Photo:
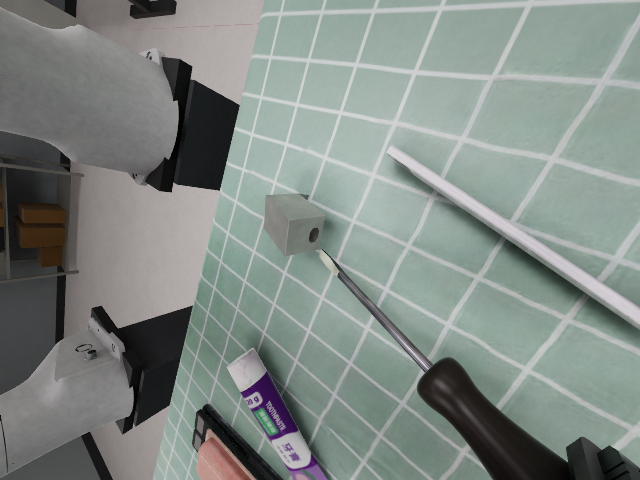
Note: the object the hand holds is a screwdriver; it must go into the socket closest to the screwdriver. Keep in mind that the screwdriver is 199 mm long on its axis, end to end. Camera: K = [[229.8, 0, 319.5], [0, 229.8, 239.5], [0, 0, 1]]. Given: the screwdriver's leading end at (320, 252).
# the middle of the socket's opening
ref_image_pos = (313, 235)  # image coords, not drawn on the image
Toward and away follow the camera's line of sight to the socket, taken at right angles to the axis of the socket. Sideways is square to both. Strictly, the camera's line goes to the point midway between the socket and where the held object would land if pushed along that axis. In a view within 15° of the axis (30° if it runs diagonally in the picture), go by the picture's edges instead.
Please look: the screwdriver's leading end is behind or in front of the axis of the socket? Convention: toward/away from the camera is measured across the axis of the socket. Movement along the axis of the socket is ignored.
behind
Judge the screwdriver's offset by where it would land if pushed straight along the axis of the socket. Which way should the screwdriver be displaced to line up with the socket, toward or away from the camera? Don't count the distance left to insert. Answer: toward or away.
toward
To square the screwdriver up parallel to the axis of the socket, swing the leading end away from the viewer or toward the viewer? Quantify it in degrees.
1 degree away
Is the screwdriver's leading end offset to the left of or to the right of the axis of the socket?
left
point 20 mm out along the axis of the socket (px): (328, 249)
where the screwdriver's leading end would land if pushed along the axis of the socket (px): (313, 245)
